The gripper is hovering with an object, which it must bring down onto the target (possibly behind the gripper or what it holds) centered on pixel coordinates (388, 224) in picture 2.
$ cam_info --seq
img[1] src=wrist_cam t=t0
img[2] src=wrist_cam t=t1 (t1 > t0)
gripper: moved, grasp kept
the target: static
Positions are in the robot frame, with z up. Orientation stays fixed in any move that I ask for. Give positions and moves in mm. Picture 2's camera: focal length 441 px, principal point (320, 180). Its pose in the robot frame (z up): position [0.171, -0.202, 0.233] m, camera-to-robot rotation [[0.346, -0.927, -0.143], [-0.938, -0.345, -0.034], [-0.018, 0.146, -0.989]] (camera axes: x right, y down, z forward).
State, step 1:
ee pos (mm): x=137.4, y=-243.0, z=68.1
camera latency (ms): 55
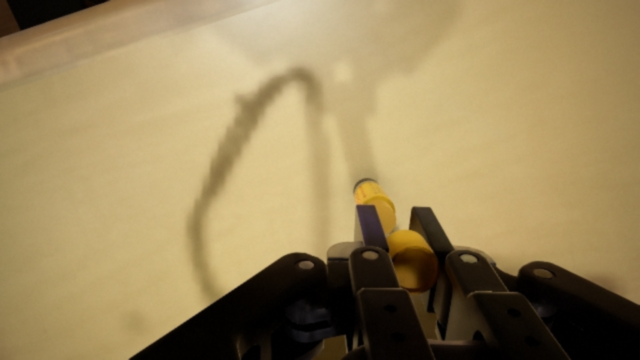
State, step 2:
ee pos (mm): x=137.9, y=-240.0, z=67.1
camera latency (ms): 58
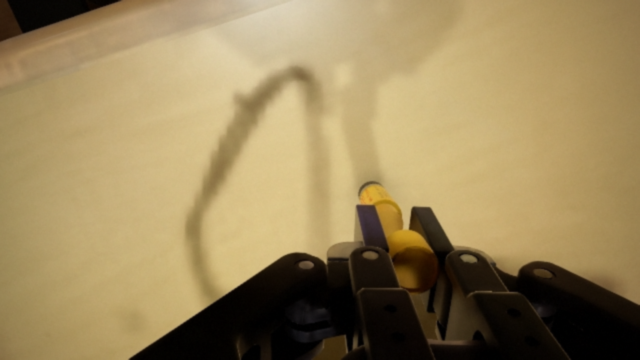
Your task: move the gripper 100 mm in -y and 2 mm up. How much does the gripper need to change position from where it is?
x=0.0, y=-100.0, z=2.0
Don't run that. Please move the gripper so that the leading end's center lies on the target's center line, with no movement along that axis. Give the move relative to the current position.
x=1.2, y=1.8, z=0.0
